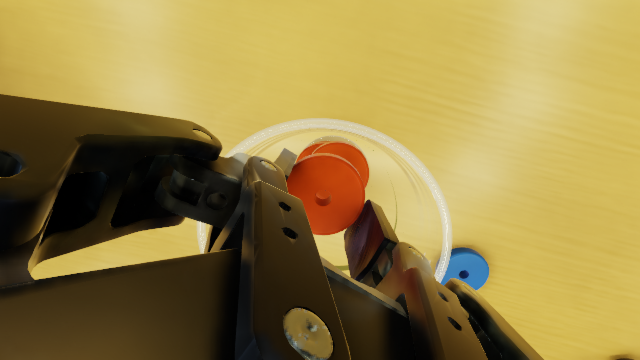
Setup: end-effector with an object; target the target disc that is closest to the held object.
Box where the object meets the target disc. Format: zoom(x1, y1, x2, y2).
zoom(240, 120, 390, 270)
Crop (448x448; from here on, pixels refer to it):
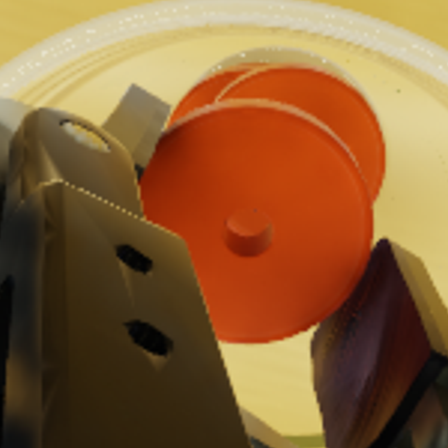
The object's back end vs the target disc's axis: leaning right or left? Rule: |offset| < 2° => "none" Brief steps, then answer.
Leading end at (247, 213)
10 mm back along its center line: (248, 235)
If it were straight, that would be at (242, 237)
The difference has a component of 5.1 px right
At about 6.76 px/mm, that's 5.1 / 6.76 = 0.8 mm
Its back end leans asin(0.8 / 10) = 5° that way, so its leading end points left
So: right
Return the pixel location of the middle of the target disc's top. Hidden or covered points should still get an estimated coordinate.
(289, 164)
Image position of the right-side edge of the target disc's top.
(384, 177)
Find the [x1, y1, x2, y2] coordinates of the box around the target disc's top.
[196, 71, 384, 250]
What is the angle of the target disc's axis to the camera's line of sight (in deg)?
17°
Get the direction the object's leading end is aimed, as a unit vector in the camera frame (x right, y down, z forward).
[0.00, -0.28, 0.96]
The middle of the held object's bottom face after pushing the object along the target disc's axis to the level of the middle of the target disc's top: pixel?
(260, 153)
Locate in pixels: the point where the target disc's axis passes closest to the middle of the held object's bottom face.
(284, 227)
